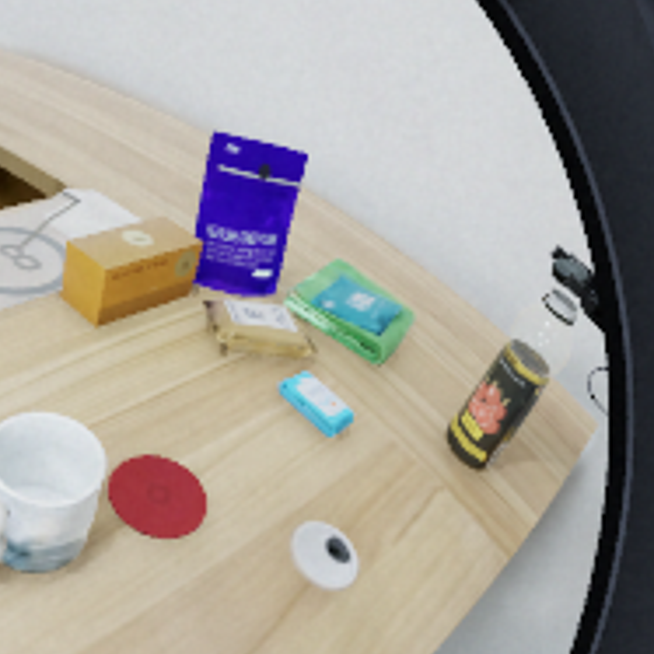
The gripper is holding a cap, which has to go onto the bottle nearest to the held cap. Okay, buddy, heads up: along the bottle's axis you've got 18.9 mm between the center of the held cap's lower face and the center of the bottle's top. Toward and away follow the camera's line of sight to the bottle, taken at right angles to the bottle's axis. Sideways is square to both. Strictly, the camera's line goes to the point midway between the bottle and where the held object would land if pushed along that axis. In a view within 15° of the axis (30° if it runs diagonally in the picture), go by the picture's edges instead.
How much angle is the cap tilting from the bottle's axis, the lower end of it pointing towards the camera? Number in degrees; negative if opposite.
-13
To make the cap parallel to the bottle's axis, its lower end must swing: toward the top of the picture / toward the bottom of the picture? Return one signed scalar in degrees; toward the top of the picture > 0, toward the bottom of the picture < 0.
13
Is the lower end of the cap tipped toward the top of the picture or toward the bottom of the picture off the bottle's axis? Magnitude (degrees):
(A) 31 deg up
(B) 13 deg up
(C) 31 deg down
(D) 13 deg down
D
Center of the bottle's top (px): (564, 299)
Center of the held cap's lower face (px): (568, 279)
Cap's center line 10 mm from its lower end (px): (570, 270)
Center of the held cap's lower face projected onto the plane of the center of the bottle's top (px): (560, 293)
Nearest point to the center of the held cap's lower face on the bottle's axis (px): (573, 285)
